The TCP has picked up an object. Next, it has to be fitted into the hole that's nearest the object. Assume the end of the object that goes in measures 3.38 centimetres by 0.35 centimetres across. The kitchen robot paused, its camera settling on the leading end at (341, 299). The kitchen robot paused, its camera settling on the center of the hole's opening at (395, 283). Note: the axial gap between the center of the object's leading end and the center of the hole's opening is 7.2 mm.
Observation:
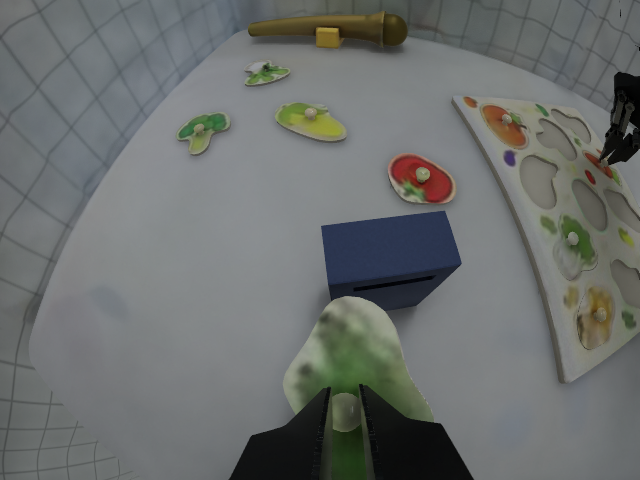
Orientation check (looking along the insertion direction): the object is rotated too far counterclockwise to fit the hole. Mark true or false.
True

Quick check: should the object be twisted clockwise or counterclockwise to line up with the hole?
clockwise

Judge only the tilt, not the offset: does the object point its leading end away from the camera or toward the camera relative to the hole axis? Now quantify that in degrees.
Away, 12°

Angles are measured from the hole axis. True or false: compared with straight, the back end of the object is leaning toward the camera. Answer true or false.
true

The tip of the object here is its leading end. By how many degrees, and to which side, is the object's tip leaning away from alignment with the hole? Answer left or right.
2 degrees, left

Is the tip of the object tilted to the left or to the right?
The tip is tilted to the left.

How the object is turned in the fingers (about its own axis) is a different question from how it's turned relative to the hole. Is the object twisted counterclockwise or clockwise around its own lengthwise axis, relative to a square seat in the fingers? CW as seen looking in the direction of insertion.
Counterclockwise

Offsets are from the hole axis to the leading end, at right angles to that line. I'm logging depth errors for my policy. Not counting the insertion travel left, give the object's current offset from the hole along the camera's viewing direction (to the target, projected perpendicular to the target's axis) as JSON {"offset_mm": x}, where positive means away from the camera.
{"offset_mm": -19.2}

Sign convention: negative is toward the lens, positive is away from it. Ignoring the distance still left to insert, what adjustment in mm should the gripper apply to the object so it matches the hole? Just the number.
19.2
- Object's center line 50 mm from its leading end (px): (360, 441)
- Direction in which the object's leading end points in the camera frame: [-0.09, -0.78, 0.62]
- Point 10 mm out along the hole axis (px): (399, 306)
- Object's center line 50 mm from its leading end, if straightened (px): (358, 436)
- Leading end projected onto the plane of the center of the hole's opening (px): (339, 280)
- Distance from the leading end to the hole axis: 29.0 mm
